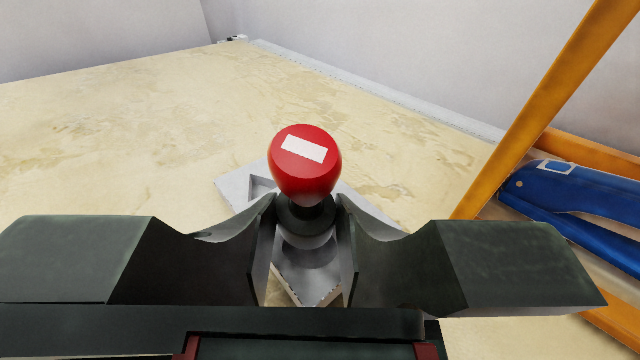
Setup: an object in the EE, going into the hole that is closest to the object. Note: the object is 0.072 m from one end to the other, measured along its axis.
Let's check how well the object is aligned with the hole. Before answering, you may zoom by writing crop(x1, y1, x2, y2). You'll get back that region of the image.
crop(150, 10, 430, 290)
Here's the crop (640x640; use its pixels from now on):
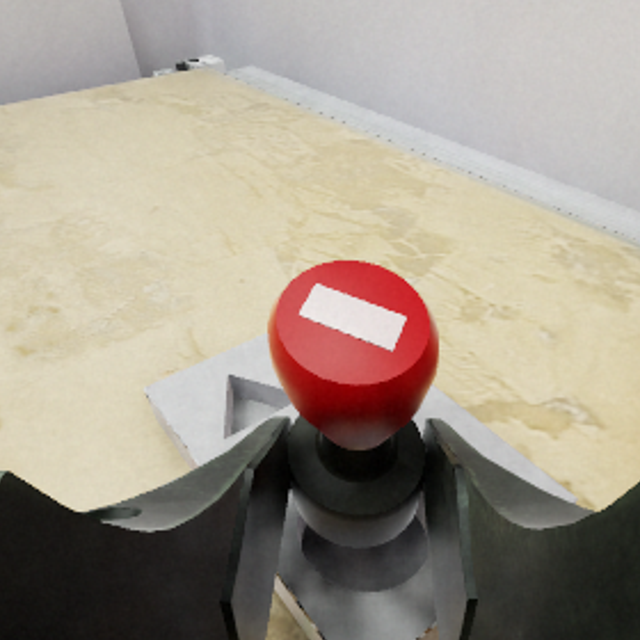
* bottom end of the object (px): (355, 483)
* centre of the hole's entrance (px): (364, 525)
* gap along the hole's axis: 6.8 mm
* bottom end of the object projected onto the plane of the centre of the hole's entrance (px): (356, 497)
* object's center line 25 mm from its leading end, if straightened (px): (352, 427)

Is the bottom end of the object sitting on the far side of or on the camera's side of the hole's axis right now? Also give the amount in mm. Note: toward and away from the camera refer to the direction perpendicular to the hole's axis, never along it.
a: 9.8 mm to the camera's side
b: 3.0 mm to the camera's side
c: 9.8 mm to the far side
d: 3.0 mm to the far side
c

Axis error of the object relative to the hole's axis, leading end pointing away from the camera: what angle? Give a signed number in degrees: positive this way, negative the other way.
11

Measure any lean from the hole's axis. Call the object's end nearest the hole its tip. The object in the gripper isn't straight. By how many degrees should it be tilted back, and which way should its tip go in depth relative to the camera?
11°, tip toward the camera
